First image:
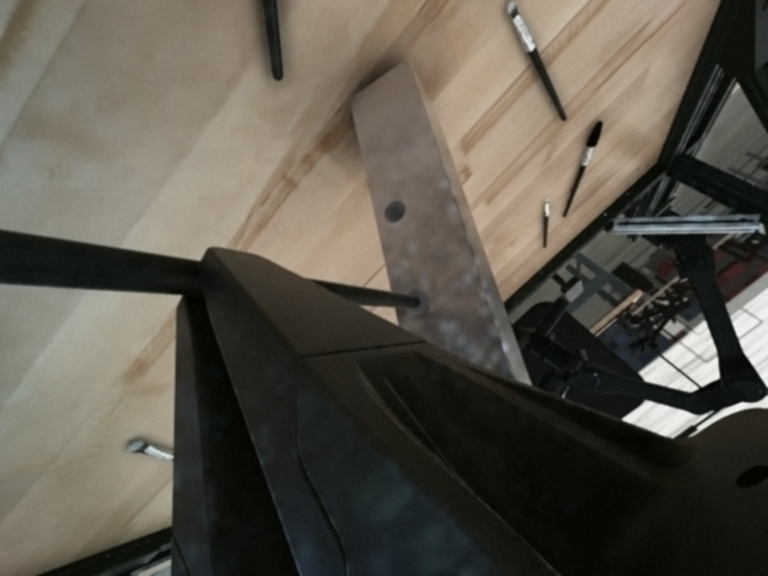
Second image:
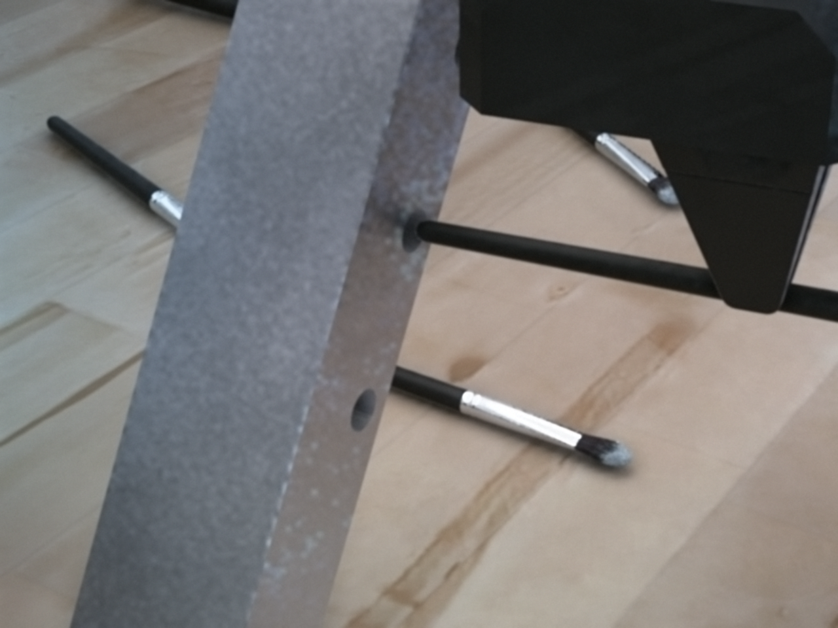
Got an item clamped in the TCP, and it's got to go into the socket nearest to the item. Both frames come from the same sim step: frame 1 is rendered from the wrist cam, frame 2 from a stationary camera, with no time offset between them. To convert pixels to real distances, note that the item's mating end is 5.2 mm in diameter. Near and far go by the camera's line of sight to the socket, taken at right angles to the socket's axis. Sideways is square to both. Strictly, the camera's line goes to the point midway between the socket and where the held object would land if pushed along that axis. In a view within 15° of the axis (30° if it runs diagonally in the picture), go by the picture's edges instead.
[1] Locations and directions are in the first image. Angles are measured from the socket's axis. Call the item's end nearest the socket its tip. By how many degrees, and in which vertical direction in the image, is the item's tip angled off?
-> 10° up

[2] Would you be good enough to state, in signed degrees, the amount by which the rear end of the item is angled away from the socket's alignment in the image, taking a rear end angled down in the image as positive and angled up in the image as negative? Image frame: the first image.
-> +10°

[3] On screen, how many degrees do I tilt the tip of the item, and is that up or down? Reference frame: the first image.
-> 10°, down

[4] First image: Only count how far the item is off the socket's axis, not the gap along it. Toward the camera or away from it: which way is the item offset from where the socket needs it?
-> Toward

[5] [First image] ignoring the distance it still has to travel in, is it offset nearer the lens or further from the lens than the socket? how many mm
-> nearer the lens, 0.6 mm

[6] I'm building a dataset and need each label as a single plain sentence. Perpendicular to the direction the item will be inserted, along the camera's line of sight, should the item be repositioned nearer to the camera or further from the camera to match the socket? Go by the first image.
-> It should be repositioned further from the camera.
